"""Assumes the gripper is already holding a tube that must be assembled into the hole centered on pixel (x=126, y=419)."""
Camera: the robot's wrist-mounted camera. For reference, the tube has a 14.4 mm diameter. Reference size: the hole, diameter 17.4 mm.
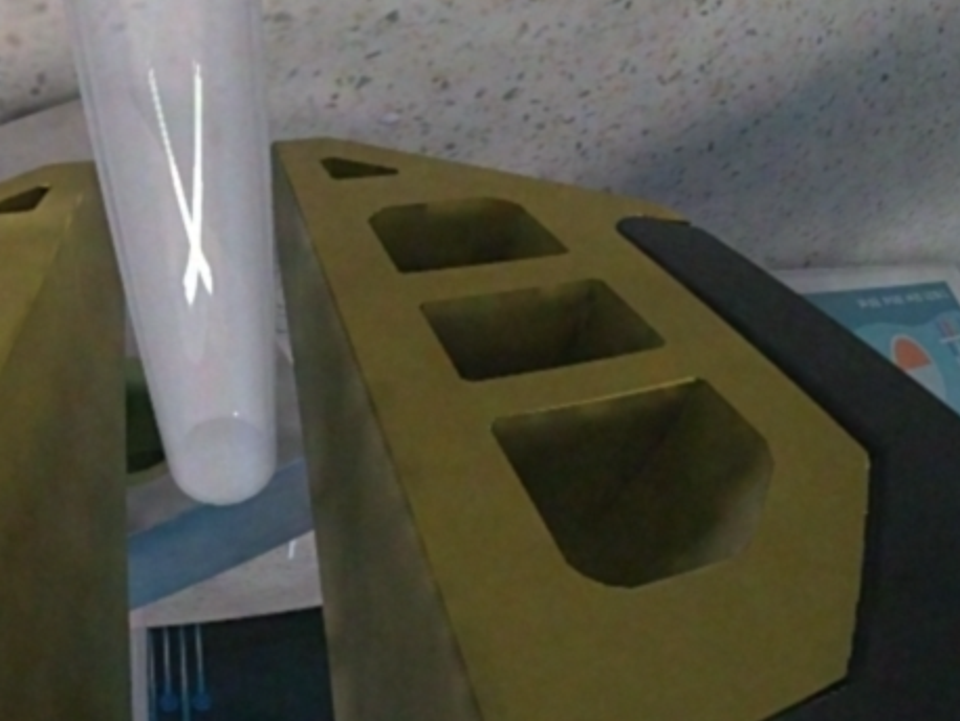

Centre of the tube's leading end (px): x=222, y=457
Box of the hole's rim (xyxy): [68, 367, 185, 473]
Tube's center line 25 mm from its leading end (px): x=207, y=345
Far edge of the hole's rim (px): x=116, y=369
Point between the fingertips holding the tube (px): x=191, y=183
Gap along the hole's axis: 5.0 mm
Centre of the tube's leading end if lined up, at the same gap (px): x=121, y=404
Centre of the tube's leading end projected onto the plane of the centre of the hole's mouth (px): x=224, y=470

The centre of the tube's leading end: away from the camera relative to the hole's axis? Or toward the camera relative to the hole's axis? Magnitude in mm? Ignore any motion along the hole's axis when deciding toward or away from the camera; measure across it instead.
11.4 mm toward

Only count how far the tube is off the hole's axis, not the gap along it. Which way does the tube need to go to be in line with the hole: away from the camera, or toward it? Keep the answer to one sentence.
It needs to go away from the camera.

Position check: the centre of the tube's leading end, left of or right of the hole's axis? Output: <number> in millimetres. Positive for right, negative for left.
11.8

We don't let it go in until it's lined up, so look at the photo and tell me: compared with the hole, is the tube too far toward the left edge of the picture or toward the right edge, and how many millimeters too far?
Toward the right edge, 11.8 mm

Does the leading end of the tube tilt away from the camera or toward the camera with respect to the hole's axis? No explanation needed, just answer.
Toward
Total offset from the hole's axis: 16.4 mm
